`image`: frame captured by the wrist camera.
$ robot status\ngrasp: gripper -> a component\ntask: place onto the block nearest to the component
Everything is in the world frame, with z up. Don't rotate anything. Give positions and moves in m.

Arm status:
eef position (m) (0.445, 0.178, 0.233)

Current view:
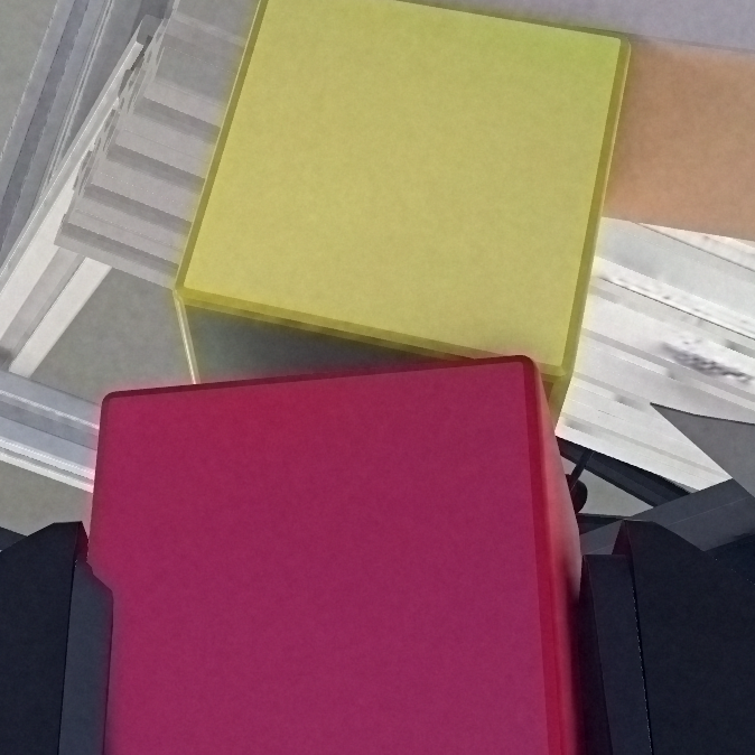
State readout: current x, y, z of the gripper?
(0.445, 0.178, 0.233)

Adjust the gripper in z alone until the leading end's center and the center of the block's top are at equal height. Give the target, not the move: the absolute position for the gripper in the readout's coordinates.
(0.445, 0.178, 0.228)

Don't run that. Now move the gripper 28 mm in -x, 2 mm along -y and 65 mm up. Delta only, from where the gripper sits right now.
(-0.028, -0.002, 0.065)
